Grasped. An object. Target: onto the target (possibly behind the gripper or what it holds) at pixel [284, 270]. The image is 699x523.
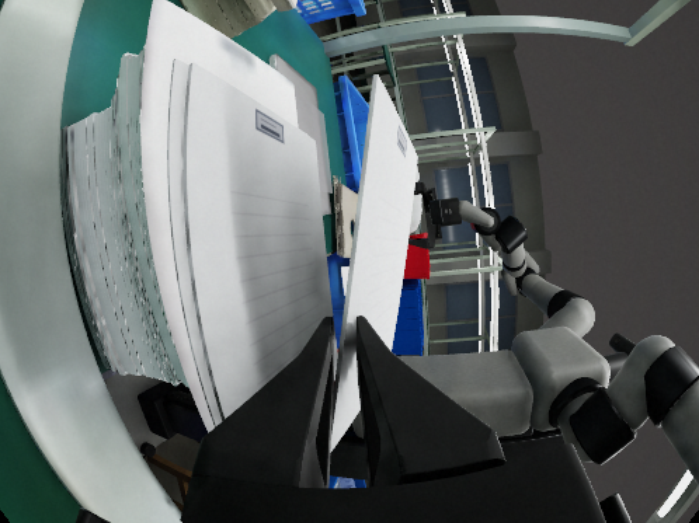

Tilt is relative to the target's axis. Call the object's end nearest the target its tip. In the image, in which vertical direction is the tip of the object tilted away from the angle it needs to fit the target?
Up

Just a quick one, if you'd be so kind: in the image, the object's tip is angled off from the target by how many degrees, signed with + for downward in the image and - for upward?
-13°

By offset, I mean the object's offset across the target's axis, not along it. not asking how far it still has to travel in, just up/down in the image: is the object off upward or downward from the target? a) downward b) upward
a

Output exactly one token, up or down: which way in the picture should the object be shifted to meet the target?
up

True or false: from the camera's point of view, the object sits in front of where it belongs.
False

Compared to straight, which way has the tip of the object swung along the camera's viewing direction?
Away from the camera

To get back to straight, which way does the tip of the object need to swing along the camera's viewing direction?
Toward the camera
